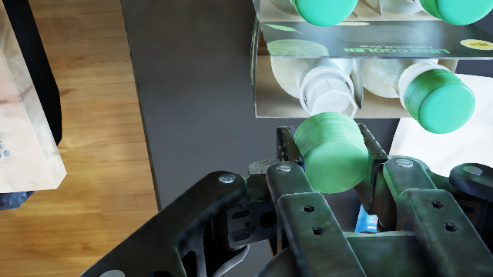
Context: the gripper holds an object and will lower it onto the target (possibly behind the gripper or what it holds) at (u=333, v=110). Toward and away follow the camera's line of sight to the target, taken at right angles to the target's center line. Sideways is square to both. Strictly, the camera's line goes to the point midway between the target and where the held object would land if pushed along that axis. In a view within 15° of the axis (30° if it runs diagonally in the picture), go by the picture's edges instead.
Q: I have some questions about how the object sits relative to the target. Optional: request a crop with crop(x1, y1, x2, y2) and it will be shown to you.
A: crop(230, 50, 380, 200)
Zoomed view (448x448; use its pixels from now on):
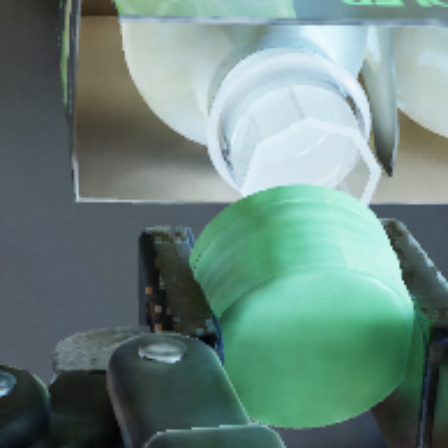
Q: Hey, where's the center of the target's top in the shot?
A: x=310, y=181
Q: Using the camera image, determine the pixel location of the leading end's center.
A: x=287, y=268
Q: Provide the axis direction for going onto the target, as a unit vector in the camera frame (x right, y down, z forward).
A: [0.00, -0.49, 0.87]
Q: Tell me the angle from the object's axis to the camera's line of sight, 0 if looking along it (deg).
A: 37
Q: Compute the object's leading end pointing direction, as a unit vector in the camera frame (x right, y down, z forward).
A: [-0.01, -0.58, 0.81]
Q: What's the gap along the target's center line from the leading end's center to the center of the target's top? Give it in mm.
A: 28.1 mm
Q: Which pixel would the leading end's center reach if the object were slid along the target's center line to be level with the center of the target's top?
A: x=255, y=176
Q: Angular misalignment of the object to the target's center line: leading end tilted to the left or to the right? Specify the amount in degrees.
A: 2° right
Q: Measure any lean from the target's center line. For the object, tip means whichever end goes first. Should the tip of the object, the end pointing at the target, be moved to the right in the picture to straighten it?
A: No
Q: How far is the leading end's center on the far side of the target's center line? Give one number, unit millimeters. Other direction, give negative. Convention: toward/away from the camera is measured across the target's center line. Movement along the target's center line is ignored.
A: -4.2
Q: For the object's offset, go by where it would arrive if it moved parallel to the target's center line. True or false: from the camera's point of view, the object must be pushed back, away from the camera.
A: True
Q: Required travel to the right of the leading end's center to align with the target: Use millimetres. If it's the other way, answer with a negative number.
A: 7.3
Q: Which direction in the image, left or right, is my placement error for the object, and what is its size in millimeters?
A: Left, 7.3 mm
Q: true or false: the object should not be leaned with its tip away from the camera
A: false
